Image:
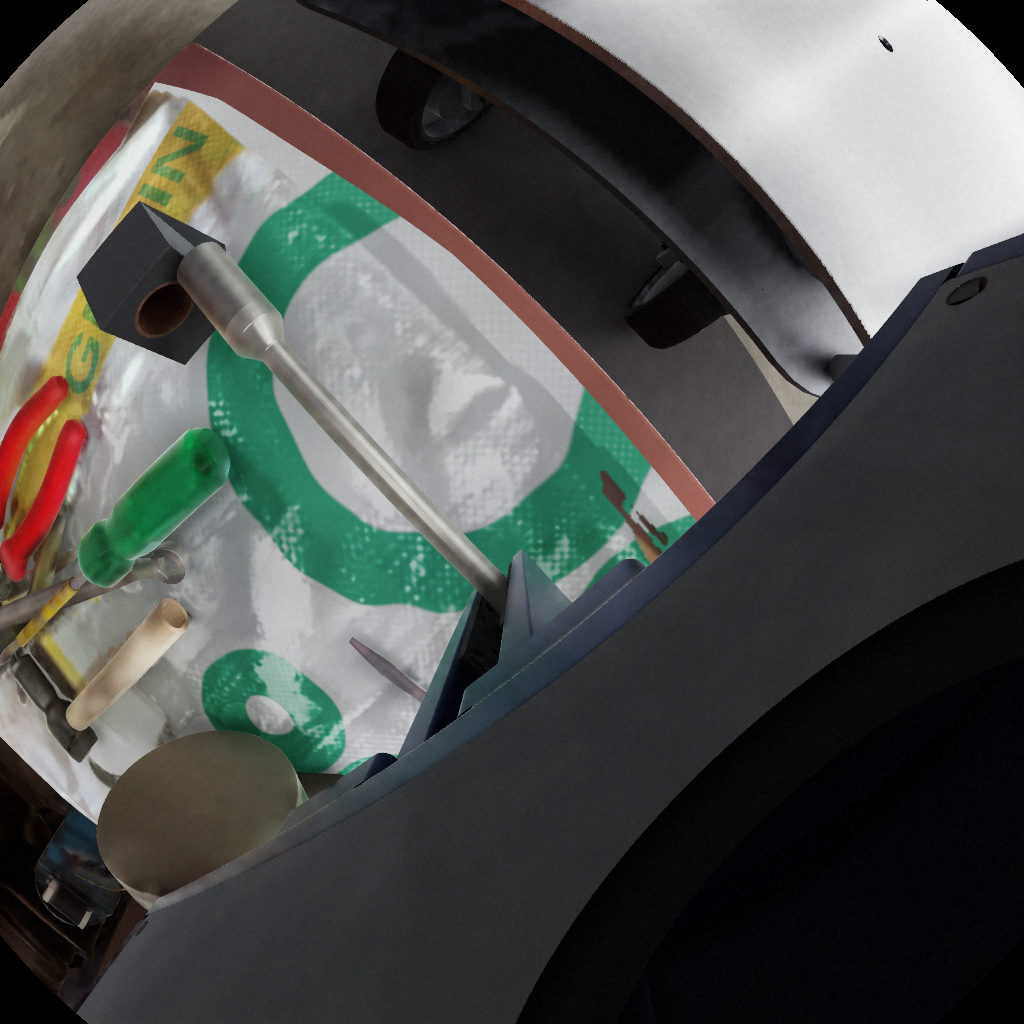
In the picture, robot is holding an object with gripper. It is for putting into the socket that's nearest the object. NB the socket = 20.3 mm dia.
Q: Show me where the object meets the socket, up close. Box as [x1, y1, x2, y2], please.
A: [80, 120, 370, 410]
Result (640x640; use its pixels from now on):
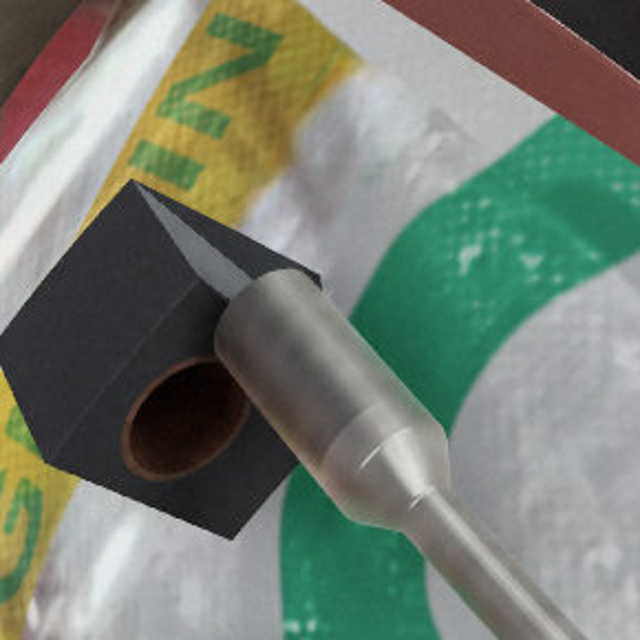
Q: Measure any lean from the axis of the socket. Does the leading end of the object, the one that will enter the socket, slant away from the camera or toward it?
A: toward
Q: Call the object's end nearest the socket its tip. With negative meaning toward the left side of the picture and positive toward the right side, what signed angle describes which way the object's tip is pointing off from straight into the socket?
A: -1.9°
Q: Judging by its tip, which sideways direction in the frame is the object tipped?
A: Left
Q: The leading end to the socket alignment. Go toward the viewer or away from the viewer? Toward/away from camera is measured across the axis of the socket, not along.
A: away
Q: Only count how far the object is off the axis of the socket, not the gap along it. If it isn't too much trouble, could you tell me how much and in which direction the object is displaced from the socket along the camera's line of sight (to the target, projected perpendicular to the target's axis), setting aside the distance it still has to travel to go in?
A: 10.1 mm toward the camera
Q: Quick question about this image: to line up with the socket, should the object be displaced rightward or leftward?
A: It should be displaced leftward.
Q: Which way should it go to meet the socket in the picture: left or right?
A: Left
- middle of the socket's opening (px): [188, 419]
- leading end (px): [262, 316]
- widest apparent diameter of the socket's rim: 137 px
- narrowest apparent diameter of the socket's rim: 88 px
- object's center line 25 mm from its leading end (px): [349, 420]
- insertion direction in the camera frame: [-0.68, -0.73, -0.05]
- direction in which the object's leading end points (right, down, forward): [-0.67, -0.72, -0.16]
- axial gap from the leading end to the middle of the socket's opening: 2.9 mm
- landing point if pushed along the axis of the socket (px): [255, 306]
